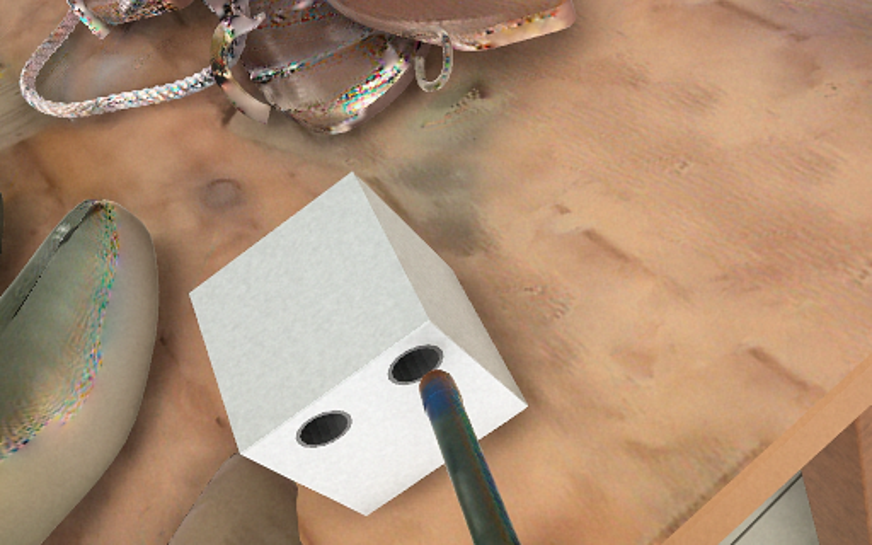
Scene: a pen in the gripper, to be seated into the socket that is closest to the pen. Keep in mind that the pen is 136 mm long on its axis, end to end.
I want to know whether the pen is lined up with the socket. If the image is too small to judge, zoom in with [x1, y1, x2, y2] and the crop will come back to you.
[340, 300, 540, 500]
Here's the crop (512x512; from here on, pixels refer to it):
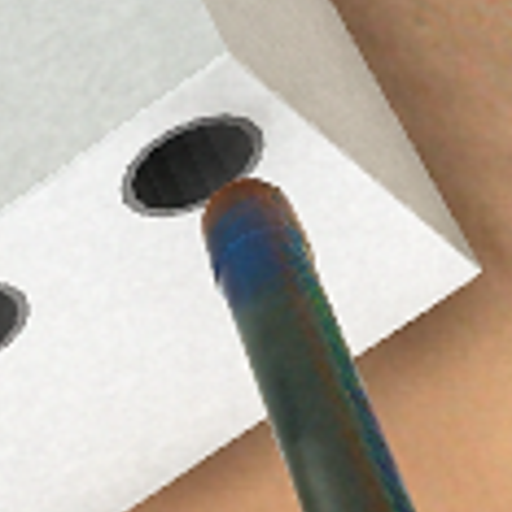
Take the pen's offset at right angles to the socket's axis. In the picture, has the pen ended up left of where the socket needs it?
No
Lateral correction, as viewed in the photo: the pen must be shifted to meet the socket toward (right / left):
Left
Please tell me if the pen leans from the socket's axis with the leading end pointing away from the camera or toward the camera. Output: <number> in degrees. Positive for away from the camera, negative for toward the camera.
+18
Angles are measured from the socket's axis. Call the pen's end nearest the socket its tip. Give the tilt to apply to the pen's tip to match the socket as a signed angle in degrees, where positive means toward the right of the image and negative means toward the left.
-3°
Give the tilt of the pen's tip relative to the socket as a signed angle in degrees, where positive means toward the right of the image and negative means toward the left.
+3°
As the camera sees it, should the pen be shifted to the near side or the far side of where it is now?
the far side
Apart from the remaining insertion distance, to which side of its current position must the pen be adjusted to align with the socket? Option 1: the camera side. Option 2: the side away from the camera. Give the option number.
2
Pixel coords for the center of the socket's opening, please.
(192, 167)
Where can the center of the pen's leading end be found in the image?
(241, 206)
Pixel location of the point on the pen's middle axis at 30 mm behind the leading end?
(329, 432)
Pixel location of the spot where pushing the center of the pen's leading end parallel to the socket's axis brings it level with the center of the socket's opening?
(209, 142)
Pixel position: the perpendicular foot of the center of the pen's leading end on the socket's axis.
(223, 230)
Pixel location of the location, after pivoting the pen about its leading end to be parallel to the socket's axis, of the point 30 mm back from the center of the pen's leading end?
(380, 485)
